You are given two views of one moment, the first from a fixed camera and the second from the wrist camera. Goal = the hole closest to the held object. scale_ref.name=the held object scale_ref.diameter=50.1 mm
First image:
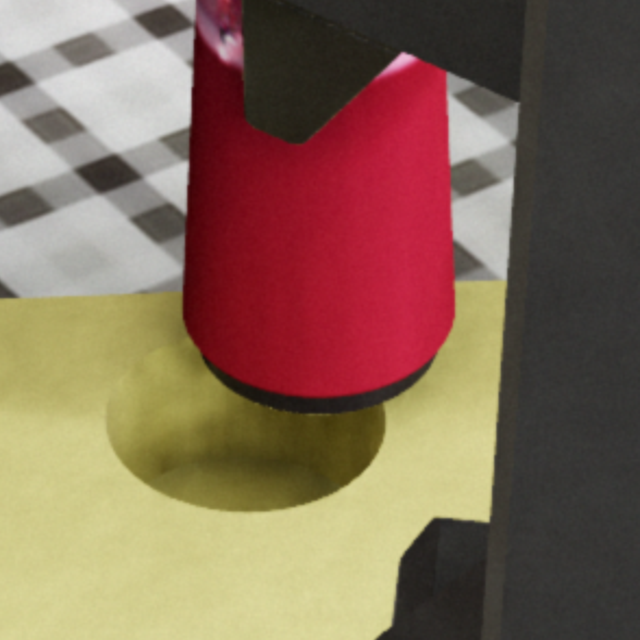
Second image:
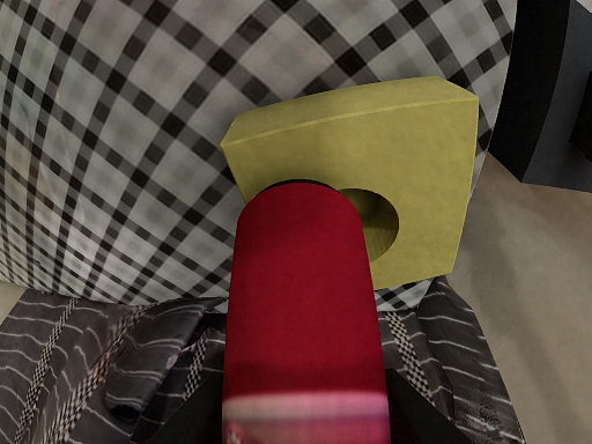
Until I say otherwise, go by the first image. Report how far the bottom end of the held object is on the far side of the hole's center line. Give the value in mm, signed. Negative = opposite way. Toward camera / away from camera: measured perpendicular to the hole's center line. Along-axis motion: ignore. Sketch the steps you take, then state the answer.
The first image: leading end at (318, 339), hole at (245, 418)
The second image: leading end at (298, 222), hole at (345, 234)
Let g be the gap along the axis, d the offset away from the first image's camera, and s the offset to the right in the first image
s ≈ 13.0 mm
In the first image it looks 14.8 mm out along the axis: 0.76 g + 0.65 d - 0.01 s = 14.8
In the second image it looks -18.2 mm across the axis (right is positive): -0.99 d + 0.13 s = -18.2
Solving: g = 2.5 mm, d = 20.1 mm
Answer: 20.1
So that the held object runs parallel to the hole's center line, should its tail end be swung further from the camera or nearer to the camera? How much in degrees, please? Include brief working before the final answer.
If it were straight, the held object would be seen about 51° from end-on
It's seen about 51° from end-on
Its tail end leans 51 - 51 = 0°
Answer: 0°
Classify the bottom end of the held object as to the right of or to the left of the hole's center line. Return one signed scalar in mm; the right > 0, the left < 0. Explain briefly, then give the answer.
Leading end at (318, 339), hole at (245, 418)
Gap along the axis ≈ 2.6 mm
Pushed straight in, it lands at (318, 350)
Its miss has a component of 70.6 px to the right
Scale that way ≈ 5.45 px/mm
Offset = 70.6 / 5.45 = 13.0 mm
Answer: 13.0
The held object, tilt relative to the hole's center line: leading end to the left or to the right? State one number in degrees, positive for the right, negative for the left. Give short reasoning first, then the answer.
Leading end at (318, 339)
30 mm back along its center line: (319, 211)
If it were straight, that would be at (323, 210)
The difference has a component of 4.0 px to the left
At about 5.55 px/mm, that's 4.0 / 5.55 = 0.7 mm
Its tail end leans asin(0.7 / 30) = 1° that way, so its leading end points to the right
Answer: 1
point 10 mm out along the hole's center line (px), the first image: (246, 376)
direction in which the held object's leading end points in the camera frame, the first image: [-0.01, 0.77, 0.64]
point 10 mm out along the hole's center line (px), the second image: (349, 250)
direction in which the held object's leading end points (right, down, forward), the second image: [-0.02, -0.67, 0.75]
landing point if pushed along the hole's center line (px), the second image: (298, 218)
